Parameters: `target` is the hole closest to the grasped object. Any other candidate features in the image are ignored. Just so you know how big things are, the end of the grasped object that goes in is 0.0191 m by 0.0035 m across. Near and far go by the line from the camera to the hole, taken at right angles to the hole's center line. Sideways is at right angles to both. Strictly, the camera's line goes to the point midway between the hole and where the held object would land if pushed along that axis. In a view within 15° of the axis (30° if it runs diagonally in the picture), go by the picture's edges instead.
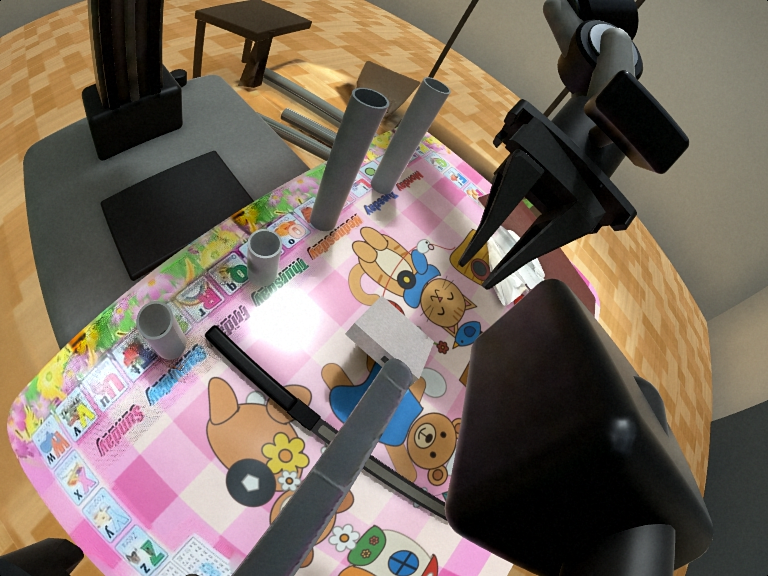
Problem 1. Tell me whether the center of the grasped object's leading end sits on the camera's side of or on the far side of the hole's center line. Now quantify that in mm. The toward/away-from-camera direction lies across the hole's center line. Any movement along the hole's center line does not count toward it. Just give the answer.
camera's side, 5.5 mm

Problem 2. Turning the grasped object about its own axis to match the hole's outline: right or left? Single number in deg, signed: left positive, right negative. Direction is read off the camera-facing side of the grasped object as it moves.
2

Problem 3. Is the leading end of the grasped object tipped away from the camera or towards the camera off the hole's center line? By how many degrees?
towards, 14 degrees

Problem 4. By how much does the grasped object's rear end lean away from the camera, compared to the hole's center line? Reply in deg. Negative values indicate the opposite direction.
14

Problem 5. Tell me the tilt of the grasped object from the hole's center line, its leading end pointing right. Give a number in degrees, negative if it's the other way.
2

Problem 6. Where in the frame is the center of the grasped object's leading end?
(403, 364)

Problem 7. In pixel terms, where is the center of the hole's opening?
(394, 367)

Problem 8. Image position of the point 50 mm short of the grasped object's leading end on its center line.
(365, 426)

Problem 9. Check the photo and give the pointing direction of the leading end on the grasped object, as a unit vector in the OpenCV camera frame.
[0.42, -0.47, 0.78]

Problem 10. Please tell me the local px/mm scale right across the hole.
1.6

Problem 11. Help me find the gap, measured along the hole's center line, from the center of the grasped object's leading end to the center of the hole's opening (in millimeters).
0.4 mm

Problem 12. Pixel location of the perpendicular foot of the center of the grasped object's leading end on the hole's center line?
(394, 368)

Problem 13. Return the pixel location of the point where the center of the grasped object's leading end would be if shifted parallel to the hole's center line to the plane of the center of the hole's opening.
(403, 364)
